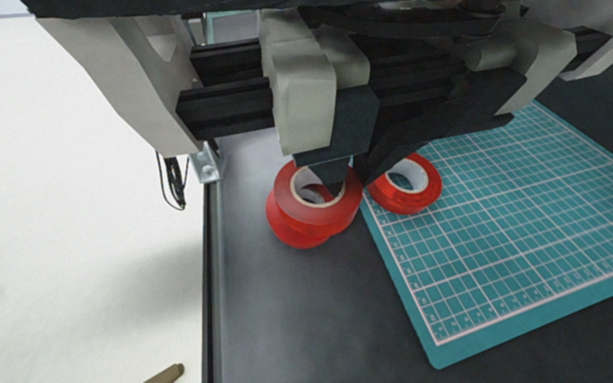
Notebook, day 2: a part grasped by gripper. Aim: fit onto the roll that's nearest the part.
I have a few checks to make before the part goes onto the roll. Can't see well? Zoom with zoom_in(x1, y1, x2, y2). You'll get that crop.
zoom_in(240, 140, 410, 310)
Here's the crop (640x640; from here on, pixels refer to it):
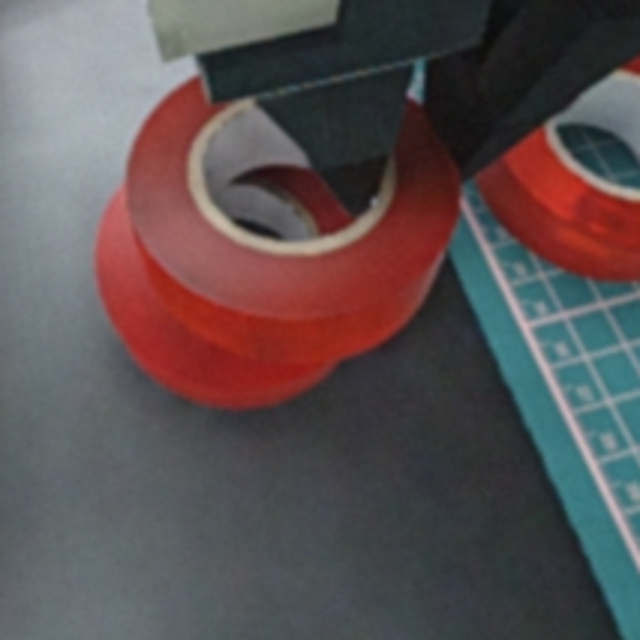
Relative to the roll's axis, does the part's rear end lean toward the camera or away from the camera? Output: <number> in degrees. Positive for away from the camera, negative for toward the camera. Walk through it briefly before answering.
Leading end at (288, 225)
10 mm back along its center line: (290, 195)
If it were straight, that would be at (291, 201)
The difference has a component of 6.0 px away from the camera
At about 4.6 px/mm, that's 6.0 / 4.6 = 1.3 mm
Its rear end leans asin(1.3 / 10) = 7° that way, so its leading end points toward the camera
Answer: 7
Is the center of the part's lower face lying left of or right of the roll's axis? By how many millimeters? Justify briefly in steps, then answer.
Leading end at (288, 225), roll at (236, 245)
Gap along the axis ≈ 8.3 mm
Pushed straight on, it lands at (285, 242)
Its miss has a component of 48.2 px right
Scale that way ≈ 4.74 px/mm
Offset = 48.2 / 4.74 = 10.2 mm
Answer: Right, 10.2 mm
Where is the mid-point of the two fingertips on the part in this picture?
(399, 167)
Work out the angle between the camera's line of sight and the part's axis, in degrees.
35°
